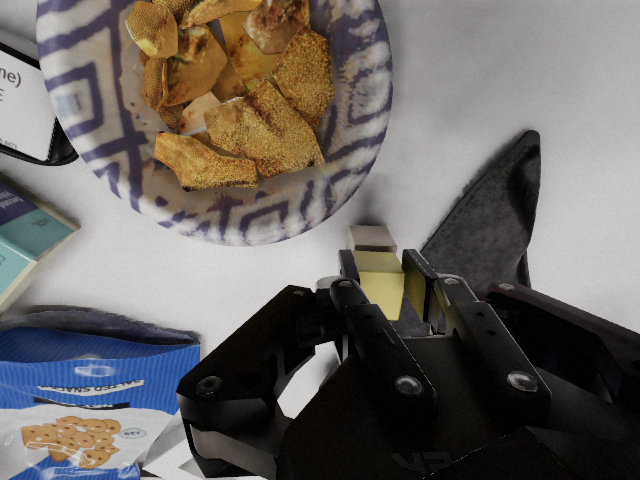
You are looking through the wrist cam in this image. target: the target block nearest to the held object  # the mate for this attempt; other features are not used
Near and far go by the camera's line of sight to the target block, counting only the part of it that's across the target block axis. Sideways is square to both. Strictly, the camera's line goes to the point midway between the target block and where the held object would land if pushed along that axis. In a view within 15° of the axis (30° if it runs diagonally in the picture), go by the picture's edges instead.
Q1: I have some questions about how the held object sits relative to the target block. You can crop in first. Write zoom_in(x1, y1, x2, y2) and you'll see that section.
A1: zoom_in(290, 210, 410, 330)
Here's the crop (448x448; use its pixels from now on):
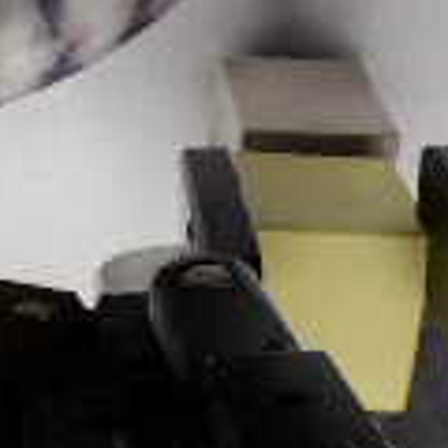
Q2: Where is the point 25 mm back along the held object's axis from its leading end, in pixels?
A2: [322, 311]
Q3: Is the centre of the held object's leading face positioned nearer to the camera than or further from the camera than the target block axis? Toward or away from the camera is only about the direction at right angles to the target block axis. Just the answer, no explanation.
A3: Further
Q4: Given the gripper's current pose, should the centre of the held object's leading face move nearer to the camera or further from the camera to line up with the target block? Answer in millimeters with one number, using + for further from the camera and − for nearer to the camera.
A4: -3
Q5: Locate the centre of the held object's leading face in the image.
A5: [292, 235]
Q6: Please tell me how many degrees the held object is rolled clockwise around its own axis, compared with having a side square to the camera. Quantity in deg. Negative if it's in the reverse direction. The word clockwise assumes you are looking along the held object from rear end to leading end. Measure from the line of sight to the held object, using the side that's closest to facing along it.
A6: +26.4
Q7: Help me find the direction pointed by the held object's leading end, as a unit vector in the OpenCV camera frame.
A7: [-0.03, -0.34, 0.94]
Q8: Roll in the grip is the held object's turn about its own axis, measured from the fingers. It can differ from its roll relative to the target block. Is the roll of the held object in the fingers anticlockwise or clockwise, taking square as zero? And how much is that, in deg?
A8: Clockwise, 5.8°
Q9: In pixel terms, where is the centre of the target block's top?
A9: [313, 190]
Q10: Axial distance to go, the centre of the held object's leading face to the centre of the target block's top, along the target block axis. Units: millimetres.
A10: 5 mm
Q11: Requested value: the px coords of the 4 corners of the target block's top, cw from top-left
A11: [241, 129], [404, 135], [379, 247], [224, 243]
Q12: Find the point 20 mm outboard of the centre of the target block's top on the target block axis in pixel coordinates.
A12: [343, 257]
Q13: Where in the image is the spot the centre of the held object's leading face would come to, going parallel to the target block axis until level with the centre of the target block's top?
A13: [285, 218]
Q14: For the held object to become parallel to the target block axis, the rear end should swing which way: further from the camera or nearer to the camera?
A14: Further
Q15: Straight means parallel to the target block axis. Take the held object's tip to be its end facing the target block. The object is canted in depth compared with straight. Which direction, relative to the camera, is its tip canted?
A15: Away from the camera
